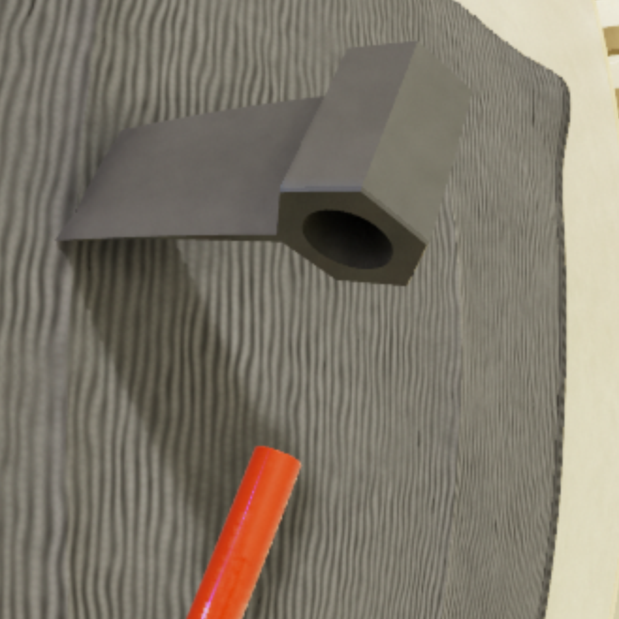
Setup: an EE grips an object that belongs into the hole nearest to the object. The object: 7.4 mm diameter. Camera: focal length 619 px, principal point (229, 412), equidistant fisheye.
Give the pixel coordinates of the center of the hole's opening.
(347, 240)
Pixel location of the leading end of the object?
(278, 456)
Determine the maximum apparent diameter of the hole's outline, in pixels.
96 px
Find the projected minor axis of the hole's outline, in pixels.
51 px
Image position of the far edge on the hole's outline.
(338, 263)
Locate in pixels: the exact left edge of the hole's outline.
(302, 223)
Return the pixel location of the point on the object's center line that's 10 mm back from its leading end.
(253, 518)
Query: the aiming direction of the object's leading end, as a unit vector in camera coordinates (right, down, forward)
[0.37, -0.90, 0.25]
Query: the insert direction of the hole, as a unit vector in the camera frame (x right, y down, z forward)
[0.38, -0.89, 0.24]
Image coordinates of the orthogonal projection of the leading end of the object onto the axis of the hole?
(275, 420)
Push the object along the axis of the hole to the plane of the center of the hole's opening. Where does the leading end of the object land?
(338, 303)
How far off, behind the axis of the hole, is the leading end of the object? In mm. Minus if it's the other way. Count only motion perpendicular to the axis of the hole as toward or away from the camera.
18
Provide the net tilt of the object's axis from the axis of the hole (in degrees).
1°
